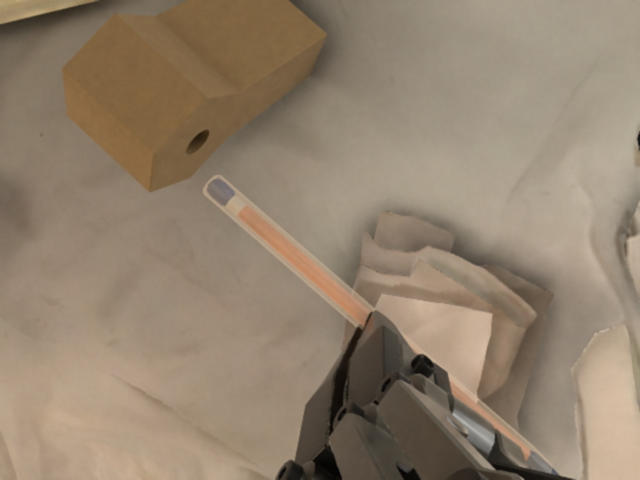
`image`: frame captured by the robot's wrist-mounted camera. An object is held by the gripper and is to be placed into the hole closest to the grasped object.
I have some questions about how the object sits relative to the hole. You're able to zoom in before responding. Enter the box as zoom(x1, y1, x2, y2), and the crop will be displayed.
zoom(140, 100, 290, 250)
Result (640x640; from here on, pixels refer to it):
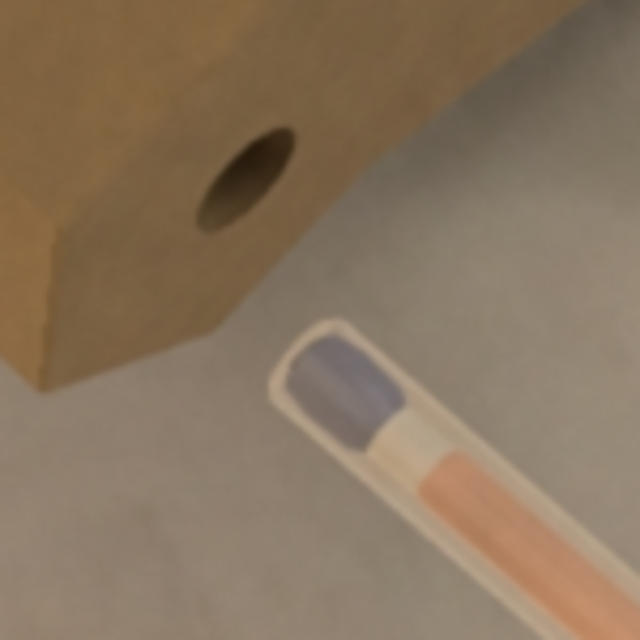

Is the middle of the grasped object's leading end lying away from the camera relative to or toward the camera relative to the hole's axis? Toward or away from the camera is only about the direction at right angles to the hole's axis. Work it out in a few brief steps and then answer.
Leading end at (300, 354), hole at (246, 180)
Gap along the axis ≈ 11.1 mm
Pushed straight in, it lands at (189, 252)
Its miss has a component of 7.2 px away from the camera
Scale that way ≈ 4.82 px/mm
Offset = 7.2 / 4.82 = 1.5 mm
Answer: away
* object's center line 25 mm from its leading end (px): (561, 580)
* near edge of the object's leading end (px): (288, 345)
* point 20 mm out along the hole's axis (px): (449, 366)
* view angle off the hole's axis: 70°
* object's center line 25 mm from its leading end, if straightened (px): (554, 588)
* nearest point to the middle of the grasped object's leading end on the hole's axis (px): (358, 283)
